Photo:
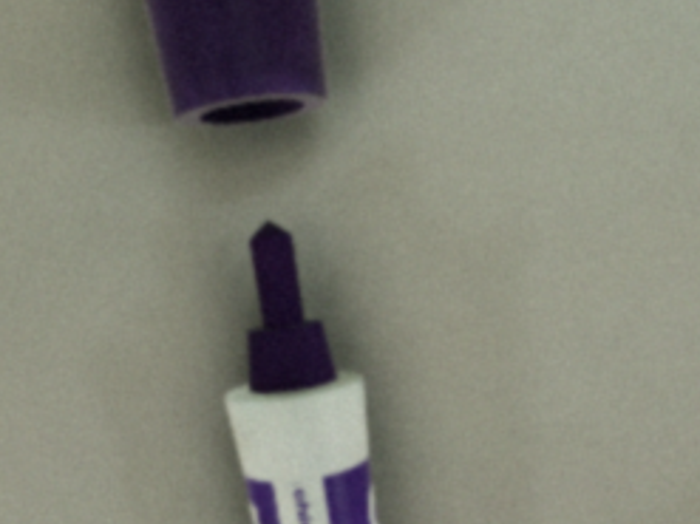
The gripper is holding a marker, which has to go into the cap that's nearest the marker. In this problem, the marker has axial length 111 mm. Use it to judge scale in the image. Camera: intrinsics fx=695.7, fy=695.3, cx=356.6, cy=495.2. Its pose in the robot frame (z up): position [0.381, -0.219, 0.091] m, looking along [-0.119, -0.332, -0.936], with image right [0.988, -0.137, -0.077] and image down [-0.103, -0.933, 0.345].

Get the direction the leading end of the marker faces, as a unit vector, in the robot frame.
[0.01, 1.00, -0.01]

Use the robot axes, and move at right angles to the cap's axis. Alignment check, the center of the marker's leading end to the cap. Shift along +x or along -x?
+x

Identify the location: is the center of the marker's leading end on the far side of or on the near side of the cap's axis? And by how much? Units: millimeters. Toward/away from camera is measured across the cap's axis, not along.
2 mm to the far side

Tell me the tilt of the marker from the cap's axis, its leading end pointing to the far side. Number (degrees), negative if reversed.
+1

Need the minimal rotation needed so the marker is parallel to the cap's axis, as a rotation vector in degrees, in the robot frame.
[1, 0, 0]

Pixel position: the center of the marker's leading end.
(267, 219)

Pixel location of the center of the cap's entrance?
(252, 112)

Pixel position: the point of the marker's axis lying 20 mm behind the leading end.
(295, 391)

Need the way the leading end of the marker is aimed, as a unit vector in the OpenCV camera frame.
[-0.13, -0.94, -0.32]

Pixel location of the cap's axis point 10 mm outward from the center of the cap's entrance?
(269, 213)

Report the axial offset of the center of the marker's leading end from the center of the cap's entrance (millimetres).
10

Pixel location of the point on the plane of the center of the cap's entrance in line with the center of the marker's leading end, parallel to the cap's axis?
(249, 116)
